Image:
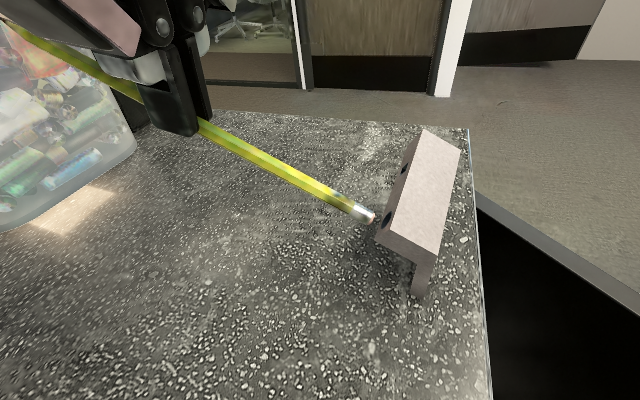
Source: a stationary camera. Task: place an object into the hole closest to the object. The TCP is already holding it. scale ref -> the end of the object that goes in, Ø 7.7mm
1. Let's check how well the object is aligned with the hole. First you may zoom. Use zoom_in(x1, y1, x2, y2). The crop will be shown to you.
zoom_in(320, 170, 420, 270)
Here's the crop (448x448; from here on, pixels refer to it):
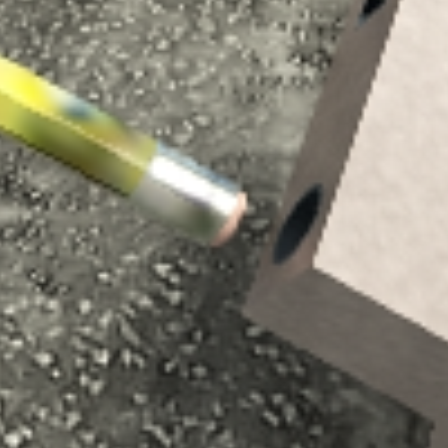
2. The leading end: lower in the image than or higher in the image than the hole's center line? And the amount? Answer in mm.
2.8 mm lower
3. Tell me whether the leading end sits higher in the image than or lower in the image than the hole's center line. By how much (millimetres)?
2.8 mm lower
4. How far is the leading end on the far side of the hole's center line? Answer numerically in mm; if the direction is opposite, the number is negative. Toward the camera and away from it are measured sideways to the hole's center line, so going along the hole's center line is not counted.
-0.6
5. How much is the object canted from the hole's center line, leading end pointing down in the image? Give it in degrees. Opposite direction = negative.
0
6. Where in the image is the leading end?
[234, 219]
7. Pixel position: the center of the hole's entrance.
[297, 224]
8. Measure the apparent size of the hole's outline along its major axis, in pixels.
80
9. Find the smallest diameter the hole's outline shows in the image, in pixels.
23
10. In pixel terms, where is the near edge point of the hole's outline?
[308, 229]
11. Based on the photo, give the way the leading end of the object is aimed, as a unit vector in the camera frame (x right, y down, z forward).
[0.88, 0.48, 0.04]
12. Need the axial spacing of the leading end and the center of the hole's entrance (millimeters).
6.4
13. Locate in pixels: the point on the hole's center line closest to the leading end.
[246, 195]
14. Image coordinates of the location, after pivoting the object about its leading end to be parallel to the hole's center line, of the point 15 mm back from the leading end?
[113, 152]
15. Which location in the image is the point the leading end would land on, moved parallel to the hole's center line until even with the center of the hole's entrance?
[286, 247]
